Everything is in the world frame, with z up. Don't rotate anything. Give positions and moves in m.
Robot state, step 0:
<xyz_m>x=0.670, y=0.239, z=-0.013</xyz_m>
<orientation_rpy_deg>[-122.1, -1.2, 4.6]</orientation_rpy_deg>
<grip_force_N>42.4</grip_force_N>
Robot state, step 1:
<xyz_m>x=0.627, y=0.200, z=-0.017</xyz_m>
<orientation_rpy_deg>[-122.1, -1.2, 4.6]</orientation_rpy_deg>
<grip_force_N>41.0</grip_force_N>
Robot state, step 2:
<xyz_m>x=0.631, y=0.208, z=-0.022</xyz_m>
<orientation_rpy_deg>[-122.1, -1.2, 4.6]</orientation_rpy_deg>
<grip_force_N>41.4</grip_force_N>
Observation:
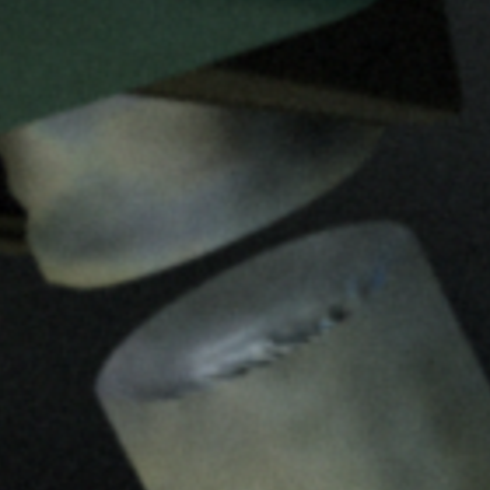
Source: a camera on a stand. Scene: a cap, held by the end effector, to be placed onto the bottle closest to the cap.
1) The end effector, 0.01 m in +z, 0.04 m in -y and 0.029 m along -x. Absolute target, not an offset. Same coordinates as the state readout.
x=0.602, y=0.168, z=-0.012
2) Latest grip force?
41.4 N
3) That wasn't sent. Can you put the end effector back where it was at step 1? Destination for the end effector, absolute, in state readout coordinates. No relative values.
x=0.627, y=0.200, z=-0.017
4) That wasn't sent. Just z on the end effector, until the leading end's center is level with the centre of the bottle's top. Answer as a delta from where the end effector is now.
x=0.000, y=0.000, z=-0.004
